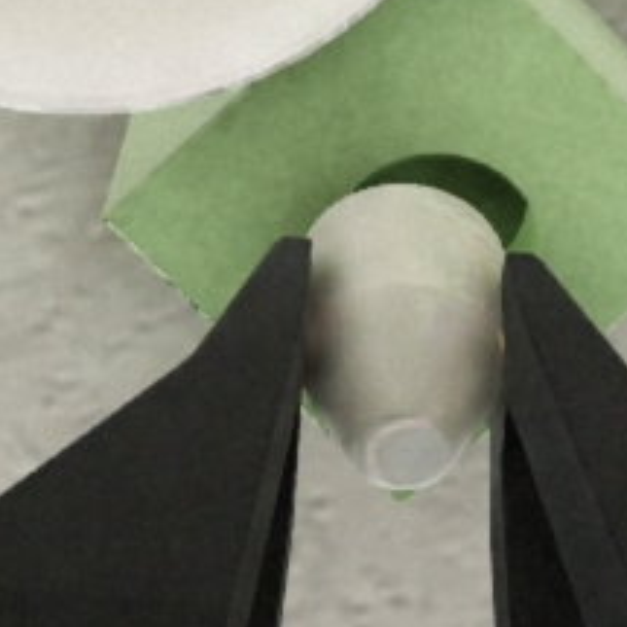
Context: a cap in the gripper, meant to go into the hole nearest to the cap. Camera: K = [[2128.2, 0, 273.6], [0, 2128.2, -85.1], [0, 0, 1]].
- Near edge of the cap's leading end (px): (393, 181)
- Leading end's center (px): (402, 266)
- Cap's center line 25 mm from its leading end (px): (402, 446)
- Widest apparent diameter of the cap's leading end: 205 px
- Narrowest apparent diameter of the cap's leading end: 165 px
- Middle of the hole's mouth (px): (435, 252)
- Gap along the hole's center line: 4 mm
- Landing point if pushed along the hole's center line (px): (401, 250)
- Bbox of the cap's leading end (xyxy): [300, 181, 505, 347]
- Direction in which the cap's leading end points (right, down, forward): [0.05, -0.46, 0.89]
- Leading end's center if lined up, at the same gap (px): (437, 268)
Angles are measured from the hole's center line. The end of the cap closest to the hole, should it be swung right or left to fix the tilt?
It should be swung left.
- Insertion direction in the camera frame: [0.03, -0.24, 0.97]
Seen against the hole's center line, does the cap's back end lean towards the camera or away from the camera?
Away
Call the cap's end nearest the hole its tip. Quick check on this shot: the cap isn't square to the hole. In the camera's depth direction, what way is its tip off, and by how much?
Toward the camera, 13°
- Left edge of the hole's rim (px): (330, 260)
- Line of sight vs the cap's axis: 37°
